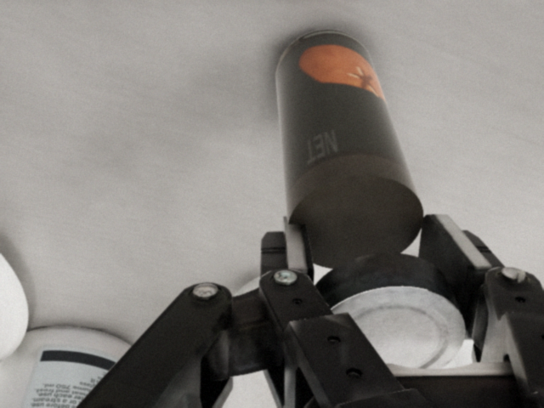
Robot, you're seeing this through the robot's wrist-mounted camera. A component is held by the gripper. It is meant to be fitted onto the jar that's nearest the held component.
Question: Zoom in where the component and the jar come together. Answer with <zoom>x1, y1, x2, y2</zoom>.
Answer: <zoom>210, 98, 520, 408</zoom>
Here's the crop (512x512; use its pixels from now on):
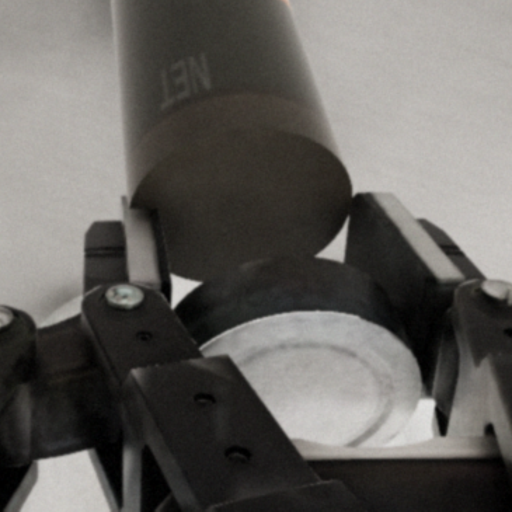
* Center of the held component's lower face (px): (276, 344)
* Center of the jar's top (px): (239, 213)
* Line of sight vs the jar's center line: 48°
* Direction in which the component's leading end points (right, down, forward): [-0.04, -0.60, 0.80]
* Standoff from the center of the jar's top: 22.2 mm
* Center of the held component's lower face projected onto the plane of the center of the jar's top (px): (255, 245)
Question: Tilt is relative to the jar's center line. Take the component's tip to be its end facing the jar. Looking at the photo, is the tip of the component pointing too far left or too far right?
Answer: It's pointing too far left.
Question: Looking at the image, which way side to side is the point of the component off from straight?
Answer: Left
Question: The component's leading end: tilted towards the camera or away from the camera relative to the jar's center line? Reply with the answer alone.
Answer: Away
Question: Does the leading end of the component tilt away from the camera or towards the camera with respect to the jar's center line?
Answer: Away
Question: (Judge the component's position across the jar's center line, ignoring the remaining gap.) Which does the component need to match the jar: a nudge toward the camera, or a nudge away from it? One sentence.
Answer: It needs a nudge toward the camera.
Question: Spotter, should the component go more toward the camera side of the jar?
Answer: Yes
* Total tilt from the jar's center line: 7°
